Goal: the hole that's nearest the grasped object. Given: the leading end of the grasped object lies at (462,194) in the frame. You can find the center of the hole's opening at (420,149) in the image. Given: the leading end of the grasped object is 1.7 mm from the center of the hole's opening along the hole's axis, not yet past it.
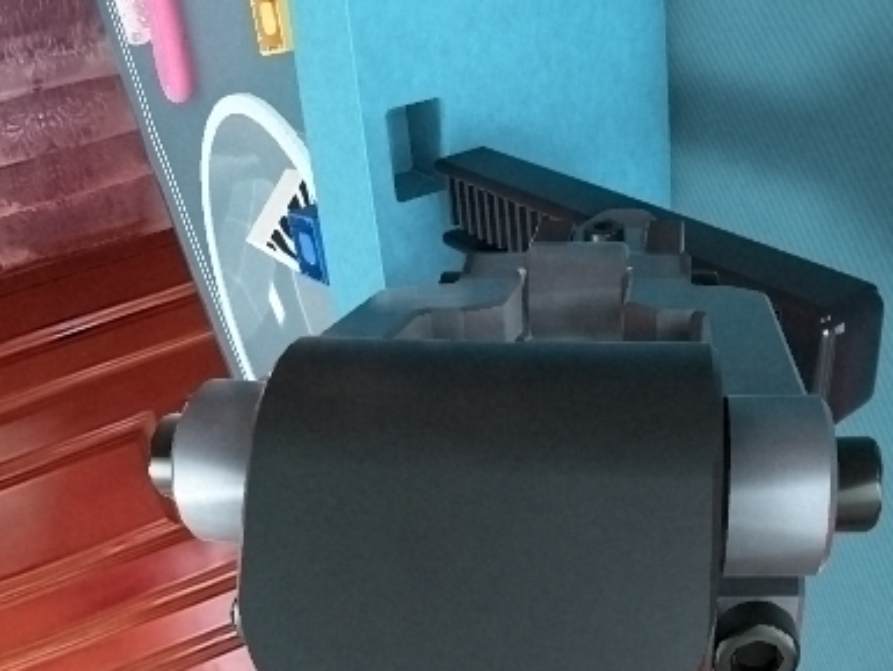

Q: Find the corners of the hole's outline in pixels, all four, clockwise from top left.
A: (384,110), (444,95), (453,186), (396,204)

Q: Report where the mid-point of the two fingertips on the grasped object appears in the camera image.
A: (620,266)

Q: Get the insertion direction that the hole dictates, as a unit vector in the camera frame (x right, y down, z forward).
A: [-0.56, -0.26, 0.79]

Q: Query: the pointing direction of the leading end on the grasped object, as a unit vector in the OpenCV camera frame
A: [-0.57, -0.26, 0.78]

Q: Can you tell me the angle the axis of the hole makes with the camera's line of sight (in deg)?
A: 33°

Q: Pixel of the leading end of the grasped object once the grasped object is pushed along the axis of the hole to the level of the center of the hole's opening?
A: (458,192)

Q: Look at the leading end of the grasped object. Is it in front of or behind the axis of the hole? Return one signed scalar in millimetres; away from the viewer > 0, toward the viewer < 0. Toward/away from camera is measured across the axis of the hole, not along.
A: 13.7

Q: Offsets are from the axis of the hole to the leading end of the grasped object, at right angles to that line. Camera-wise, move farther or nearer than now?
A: Nearer

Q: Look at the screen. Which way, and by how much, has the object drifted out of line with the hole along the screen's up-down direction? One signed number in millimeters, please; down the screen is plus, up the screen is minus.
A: +5.6 mm

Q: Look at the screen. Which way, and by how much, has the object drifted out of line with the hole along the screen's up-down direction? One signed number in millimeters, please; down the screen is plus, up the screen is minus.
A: +5.6 mm

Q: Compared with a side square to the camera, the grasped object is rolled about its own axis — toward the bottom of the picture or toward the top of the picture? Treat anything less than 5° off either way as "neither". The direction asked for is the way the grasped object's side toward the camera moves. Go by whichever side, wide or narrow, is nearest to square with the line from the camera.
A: down
